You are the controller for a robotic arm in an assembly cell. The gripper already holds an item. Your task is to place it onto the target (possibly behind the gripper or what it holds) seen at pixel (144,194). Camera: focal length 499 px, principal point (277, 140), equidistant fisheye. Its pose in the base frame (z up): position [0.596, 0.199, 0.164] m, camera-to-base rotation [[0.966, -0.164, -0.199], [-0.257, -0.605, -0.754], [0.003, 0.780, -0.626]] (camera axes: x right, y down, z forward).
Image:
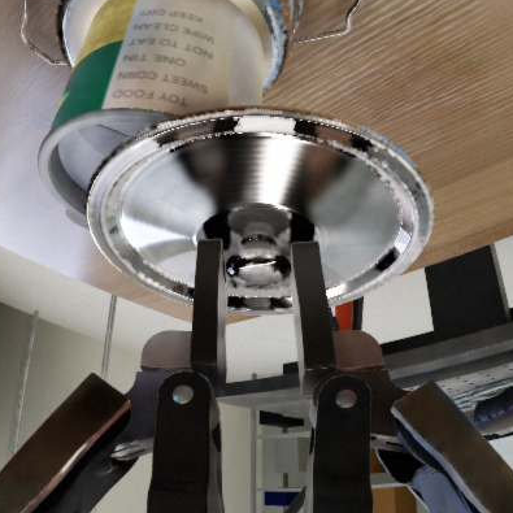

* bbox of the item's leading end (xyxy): [112, 123, 407, 297]

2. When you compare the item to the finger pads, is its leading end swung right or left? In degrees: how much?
0°
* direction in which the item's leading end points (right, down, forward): [0.00, -0.71, 0.71]

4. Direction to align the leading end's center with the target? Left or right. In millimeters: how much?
left, 34 mm

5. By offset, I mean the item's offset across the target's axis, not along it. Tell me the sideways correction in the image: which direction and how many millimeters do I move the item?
Left, 34 mm
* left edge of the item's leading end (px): (113, 214)

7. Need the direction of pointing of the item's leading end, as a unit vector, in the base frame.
[-0.03, -0.10, -0.99]

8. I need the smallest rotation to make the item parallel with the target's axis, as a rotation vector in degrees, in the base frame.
[6, -2, 0]

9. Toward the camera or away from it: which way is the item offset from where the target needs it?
Away

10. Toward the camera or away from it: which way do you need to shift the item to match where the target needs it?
Toward
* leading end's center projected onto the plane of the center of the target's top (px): (260, 207)
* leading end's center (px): (259, 231)

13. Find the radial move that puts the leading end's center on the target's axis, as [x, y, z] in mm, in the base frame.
[-30.2, 15.2, 0.0]

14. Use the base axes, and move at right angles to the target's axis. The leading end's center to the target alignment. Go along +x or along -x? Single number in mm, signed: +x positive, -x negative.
-30
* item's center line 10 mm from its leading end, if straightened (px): (259, 263)
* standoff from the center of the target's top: 8 mm

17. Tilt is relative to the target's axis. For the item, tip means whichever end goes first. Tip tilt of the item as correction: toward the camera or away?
As correction, the tip should be tilted 6° toward the camera.

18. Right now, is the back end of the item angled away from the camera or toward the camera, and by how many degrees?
Toward the camera, 6 degrees

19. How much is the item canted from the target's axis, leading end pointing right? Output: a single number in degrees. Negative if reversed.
1
